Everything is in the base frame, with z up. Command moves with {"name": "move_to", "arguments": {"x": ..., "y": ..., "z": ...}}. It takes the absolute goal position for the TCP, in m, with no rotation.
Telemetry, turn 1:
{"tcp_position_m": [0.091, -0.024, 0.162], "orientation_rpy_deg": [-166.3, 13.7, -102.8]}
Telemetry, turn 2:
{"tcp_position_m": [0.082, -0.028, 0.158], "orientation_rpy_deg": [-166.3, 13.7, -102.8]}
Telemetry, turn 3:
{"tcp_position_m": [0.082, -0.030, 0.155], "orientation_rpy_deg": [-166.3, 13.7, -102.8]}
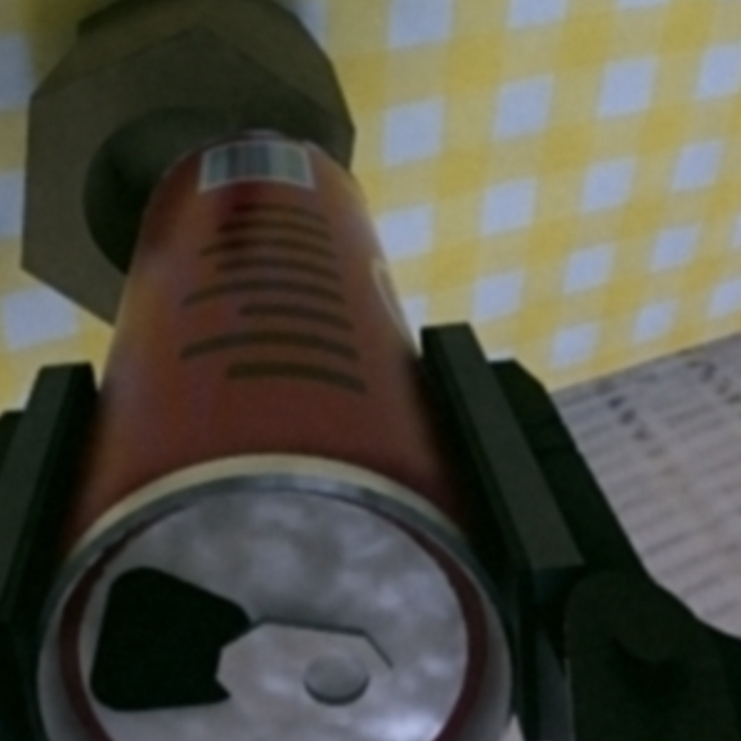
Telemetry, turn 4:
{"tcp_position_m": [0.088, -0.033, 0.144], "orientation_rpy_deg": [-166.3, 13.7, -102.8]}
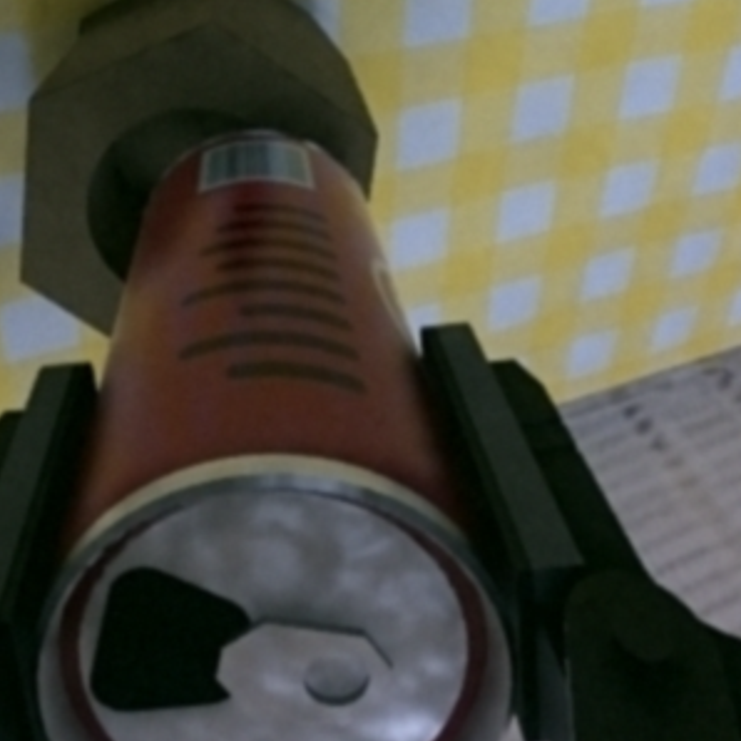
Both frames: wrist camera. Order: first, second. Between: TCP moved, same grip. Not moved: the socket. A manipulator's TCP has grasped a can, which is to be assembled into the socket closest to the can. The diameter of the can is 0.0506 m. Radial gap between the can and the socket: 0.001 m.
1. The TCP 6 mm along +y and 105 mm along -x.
{"name": "move_to", "arguments": {"x": -0.017, "y": -0.027, "z": 0.144}}
